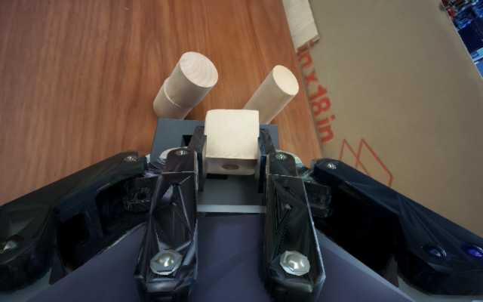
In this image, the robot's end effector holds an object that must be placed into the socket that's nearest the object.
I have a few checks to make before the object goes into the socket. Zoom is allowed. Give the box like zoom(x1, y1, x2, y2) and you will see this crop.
zoom(170, 60, 350, 240)
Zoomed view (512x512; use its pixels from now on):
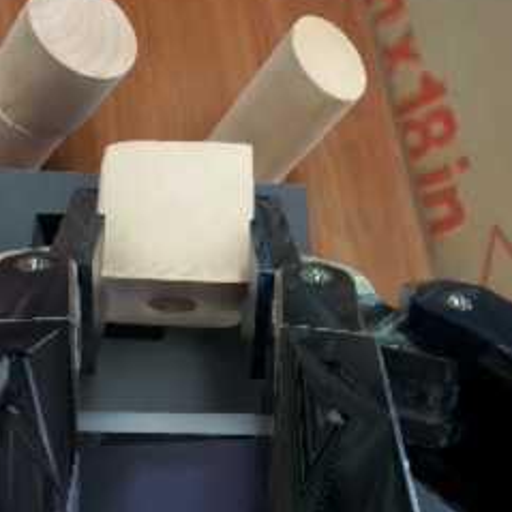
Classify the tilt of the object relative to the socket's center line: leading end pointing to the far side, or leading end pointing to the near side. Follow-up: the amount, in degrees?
far side, 7°
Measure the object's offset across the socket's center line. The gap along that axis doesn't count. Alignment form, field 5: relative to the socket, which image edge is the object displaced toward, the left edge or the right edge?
Right edge
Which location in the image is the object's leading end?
(173, 264)
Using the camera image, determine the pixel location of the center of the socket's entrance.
(97, 272)
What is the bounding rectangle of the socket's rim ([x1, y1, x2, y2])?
[16, 210, 170, 341]
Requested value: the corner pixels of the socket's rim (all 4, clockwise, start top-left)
(36, 210), (170, 217), (163, 341), (16, 334)
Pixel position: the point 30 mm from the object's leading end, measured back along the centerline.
(176, 206)
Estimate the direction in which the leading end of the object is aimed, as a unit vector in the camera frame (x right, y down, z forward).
[-0.06, 0.36, 0.93]
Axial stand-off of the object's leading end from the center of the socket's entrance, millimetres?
2.7 mm
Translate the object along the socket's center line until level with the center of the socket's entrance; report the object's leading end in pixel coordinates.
(173, 269)
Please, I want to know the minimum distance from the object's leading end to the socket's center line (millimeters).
17.0 mm
